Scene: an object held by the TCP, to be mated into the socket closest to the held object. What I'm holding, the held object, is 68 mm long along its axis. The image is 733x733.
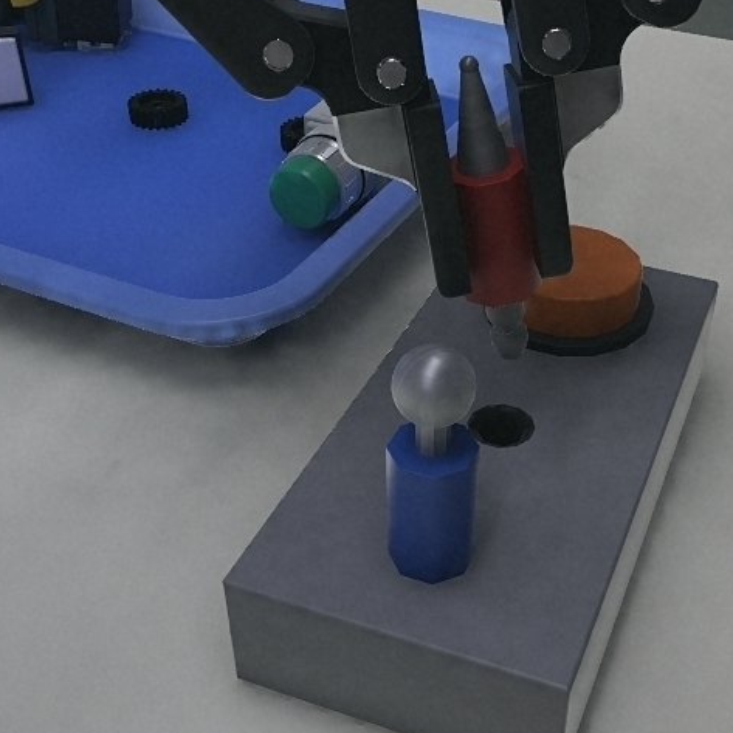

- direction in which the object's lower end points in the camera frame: [0.14, 0.78, 0.61]

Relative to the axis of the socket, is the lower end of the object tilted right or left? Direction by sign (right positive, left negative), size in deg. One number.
9.7

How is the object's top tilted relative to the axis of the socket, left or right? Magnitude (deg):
left, 9.7°

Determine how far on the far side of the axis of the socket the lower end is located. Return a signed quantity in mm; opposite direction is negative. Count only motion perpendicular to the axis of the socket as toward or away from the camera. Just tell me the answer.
1

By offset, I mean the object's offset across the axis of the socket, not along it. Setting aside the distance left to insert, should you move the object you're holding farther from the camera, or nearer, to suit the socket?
Nearer
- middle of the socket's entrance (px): (501, 425)
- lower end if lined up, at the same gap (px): (505, 356)
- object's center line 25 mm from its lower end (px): (497, 256)
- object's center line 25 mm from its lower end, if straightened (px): (518, 255)

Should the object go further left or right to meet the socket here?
left
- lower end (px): (511, 354)
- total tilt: 9.7°
